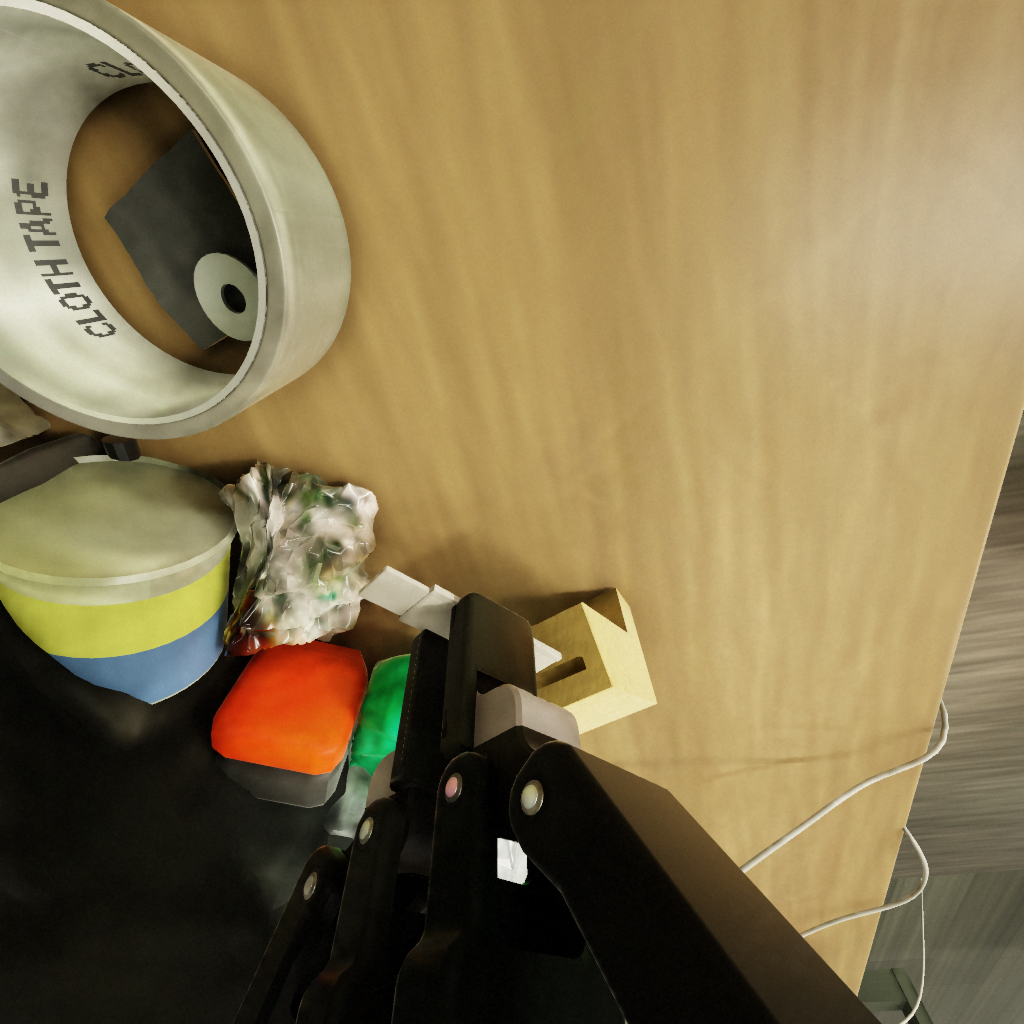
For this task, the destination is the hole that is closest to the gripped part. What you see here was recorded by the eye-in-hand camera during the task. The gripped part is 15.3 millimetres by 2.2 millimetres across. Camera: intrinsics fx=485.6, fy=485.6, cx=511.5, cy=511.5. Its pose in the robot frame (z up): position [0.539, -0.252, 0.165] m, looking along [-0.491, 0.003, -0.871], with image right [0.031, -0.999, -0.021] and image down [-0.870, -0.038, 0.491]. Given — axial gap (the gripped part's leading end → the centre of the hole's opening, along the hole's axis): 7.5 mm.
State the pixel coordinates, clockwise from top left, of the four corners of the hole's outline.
(531, 677), (581, 654), (586, 668), (535, 691)
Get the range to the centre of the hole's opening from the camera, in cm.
15.0 cm
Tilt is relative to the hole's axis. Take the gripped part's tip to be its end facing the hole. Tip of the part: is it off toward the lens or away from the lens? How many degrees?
Toward the lens, 22°
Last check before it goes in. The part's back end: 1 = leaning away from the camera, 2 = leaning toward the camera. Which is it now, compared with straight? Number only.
1
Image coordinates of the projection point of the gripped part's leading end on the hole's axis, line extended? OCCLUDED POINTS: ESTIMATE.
(546, 669)
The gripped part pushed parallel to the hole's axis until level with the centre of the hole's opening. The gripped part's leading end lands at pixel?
(553, 671)
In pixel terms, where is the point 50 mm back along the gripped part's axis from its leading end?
(393, 591)
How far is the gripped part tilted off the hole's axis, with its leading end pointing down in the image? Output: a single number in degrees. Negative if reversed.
6
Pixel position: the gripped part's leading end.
(542, 667)
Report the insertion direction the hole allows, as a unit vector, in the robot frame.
[-0.71, -0.51, -0.48]
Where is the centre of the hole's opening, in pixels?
(558, 673)
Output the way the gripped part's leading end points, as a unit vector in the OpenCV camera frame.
[0.73, 0.51, 0.46]
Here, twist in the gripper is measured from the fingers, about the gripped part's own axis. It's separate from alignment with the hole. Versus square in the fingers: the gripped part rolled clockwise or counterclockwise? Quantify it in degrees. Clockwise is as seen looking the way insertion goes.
counterclockwise, 1°
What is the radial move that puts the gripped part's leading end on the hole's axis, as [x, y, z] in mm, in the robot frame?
[0.3, -1.3, 0.9]
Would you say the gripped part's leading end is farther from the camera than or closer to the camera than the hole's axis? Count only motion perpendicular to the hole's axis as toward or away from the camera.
farther
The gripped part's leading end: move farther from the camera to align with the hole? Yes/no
no
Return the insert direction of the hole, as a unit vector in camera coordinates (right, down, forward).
[0.50, 0.40, 0.77]
